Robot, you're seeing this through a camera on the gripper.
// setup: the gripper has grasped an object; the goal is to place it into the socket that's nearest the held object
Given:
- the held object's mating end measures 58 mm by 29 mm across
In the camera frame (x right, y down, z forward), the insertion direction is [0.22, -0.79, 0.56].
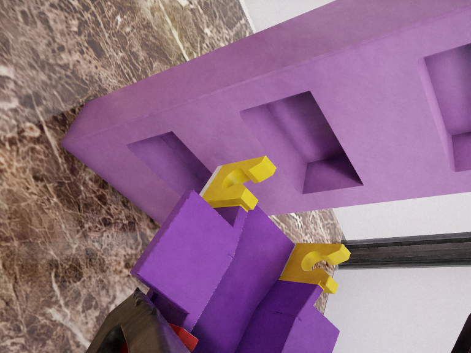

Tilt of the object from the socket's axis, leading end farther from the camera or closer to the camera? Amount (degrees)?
Closer, 1.9°
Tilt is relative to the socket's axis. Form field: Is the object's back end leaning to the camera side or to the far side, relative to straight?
The back end leans 1.9° to the far side.
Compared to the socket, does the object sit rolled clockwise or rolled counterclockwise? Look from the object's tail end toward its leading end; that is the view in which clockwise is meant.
Counterclockwise
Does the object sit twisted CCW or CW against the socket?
It sits twisted 11.6° CCW.
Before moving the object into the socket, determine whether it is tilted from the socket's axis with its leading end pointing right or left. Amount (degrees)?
Right, 14.6°
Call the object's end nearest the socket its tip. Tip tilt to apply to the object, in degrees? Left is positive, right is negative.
+14.6°
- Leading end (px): [284, 209]
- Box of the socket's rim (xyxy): [236, 90, 364, 194]
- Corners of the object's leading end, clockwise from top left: [216, 166], [266, 155], [351, 253], [297, 250]
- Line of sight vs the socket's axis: 50.1°
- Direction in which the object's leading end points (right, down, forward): [0.46, -0.74, 0.48]
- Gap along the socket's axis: 32.4 mm
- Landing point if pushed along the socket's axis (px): [295, 148]
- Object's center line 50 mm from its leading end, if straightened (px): [260, 336]
